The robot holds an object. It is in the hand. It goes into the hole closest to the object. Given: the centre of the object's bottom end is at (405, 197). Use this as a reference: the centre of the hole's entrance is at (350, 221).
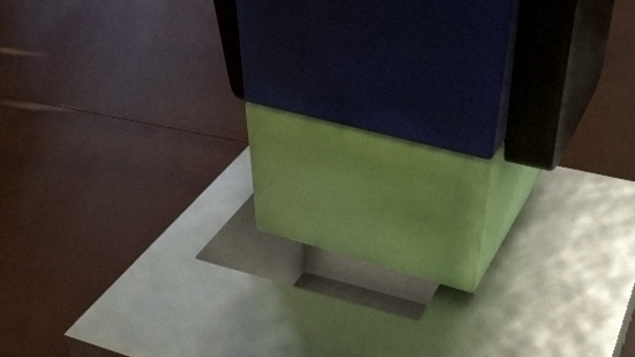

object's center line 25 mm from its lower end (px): (414, 31)
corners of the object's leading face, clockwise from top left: (352, 121), (545, 167), (473, 295), (255, 230)
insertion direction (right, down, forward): [0.03, 0.74, 0.68]
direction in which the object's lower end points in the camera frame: [0.03, 0.72, 0.69]
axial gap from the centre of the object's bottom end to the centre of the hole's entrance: 0.17 cm
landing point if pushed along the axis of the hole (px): (405, 207)
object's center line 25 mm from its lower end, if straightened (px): (413, 29)
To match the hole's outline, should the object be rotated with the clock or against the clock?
against
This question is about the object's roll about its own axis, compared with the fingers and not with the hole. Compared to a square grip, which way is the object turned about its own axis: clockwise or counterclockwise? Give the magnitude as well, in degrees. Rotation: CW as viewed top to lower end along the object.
0 degrees
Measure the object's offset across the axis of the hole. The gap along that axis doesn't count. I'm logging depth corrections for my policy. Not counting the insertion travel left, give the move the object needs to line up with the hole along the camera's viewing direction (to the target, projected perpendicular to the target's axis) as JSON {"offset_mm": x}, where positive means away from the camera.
{"offset_mm": -3.5}
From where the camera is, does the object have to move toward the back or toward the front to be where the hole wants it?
front
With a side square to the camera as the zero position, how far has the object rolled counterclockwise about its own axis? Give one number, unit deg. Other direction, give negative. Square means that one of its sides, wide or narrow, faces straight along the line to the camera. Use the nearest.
-21
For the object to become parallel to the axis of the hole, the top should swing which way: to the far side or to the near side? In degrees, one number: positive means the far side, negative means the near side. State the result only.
1
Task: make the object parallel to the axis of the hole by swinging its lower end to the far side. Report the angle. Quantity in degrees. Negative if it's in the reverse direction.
-1
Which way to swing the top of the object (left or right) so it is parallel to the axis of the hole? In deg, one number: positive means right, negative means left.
0
